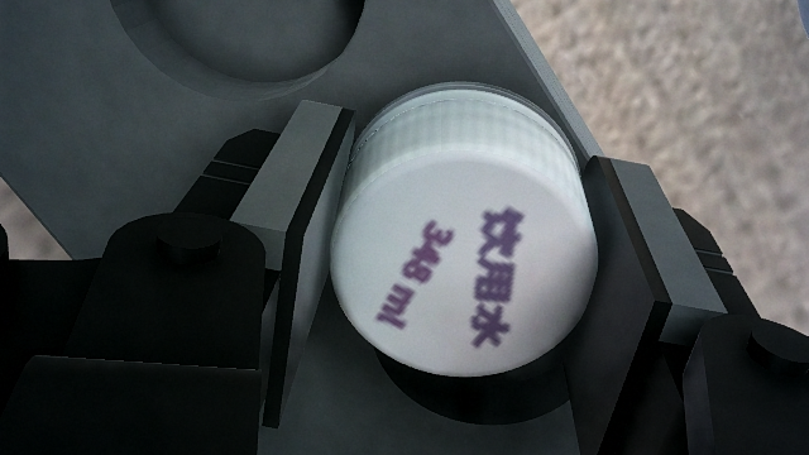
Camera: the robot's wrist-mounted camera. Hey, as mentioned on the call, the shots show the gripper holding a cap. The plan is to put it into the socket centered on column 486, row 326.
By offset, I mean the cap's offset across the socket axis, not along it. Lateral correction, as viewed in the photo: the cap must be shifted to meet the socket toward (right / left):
Right

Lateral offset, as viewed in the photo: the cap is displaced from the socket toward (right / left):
Left

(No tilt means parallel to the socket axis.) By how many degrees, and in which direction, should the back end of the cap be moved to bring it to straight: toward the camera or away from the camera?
5°, toward the camera

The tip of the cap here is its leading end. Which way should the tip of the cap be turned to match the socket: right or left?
Right

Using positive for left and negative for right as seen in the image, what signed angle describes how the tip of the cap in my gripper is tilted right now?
2°

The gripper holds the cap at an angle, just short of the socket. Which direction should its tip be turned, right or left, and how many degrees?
Right, 2 degrees

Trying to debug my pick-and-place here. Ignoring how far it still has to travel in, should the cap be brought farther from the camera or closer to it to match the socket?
Farther

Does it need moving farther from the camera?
Yes.
